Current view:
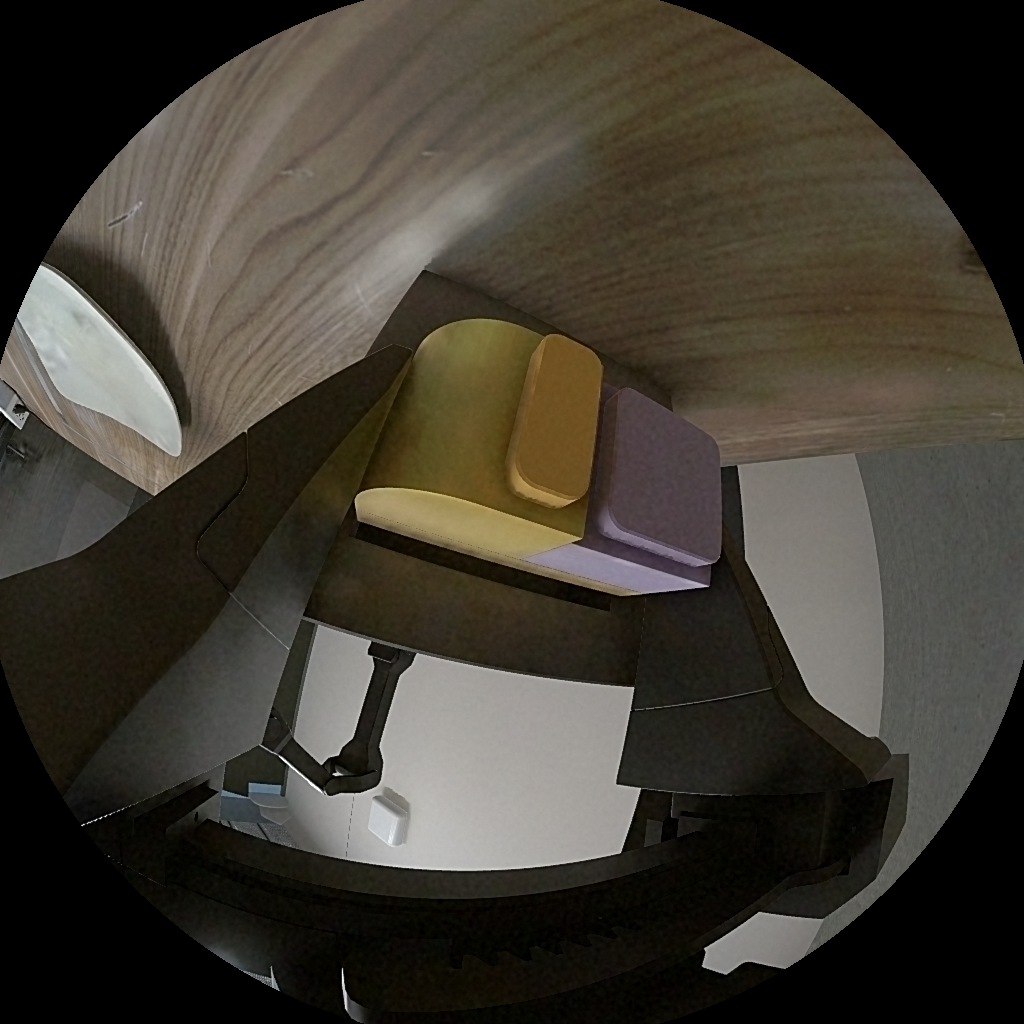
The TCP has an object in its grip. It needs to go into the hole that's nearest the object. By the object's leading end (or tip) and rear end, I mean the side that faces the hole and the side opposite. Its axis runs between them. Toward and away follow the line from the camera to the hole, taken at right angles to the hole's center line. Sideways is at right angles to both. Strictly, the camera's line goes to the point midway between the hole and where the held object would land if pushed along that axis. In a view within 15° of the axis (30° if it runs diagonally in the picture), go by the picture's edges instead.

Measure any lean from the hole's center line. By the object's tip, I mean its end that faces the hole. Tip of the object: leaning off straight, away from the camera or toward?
Away
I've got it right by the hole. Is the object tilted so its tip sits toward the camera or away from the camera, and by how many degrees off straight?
Tip away from the camera, 5°
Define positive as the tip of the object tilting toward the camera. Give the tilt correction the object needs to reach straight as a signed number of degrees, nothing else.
5
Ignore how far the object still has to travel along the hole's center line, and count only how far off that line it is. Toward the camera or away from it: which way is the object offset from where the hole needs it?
Away
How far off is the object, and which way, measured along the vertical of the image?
1.7 mm toward the top
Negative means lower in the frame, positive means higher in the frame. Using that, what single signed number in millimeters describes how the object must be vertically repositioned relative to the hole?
-1.7 mm
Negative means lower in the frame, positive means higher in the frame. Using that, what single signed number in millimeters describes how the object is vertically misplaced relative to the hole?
+1.7 mm
